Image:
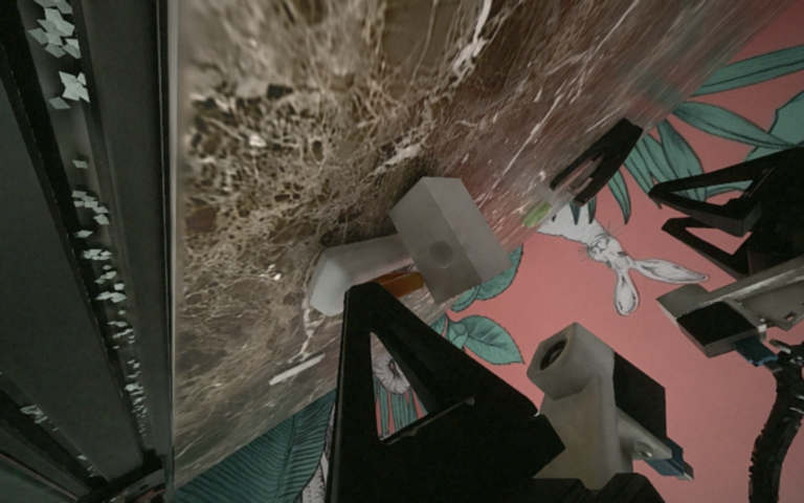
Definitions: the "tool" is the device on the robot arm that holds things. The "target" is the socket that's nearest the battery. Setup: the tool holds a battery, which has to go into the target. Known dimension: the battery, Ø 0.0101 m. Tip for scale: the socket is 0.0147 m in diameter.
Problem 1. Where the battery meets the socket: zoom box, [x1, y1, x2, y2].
[360, 210, 470, 320]
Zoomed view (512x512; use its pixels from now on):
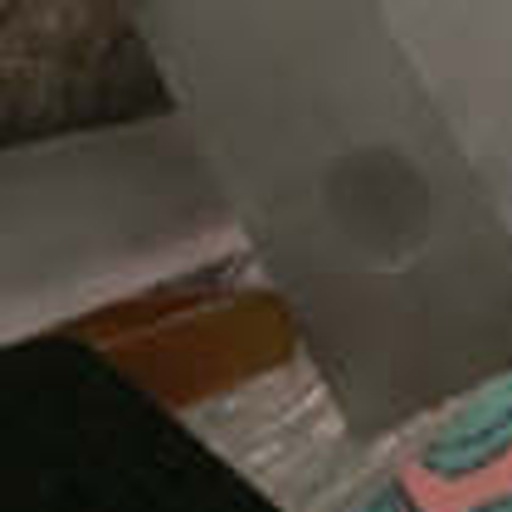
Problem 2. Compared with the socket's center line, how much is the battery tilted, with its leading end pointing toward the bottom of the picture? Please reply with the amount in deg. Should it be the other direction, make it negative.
-1
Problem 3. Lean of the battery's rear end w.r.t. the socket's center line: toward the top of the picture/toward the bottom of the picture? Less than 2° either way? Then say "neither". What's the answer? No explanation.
neither
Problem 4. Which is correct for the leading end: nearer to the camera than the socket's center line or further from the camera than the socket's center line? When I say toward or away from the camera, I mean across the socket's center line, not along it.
further
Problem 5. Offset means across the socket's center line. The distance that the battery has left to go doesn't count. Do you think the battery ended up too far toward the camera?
No
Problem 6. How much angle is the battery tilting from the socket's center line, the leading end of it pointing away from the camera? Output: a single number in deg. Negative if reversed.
-14
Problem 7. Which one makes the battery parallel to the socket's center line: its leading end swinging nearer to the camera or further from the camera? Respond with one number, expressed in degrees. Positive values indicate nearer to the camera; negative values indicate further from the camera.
-14
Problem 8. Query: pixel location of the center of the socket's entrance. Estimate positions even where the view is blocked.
(374, 208)
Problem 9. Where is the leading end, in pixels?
(280, 322)
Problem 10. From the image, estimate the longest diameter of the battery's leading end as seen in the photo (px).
84 px
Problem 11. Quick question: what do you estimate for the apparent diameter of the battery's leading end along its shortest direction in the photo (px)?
46 px
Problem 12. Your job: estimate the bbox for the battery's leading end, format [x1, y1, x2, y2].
[254, 282, 307, 361]
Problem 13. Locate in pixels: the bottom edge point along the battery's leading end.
(295, 361)
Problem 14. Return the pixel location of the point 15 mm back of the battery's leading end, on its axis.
(176, 364)
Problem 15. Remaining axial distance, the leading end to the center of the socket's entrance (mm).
2 mm
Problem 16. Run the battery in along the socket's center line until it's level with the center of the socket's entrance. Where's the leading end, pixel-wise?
(289, 318)
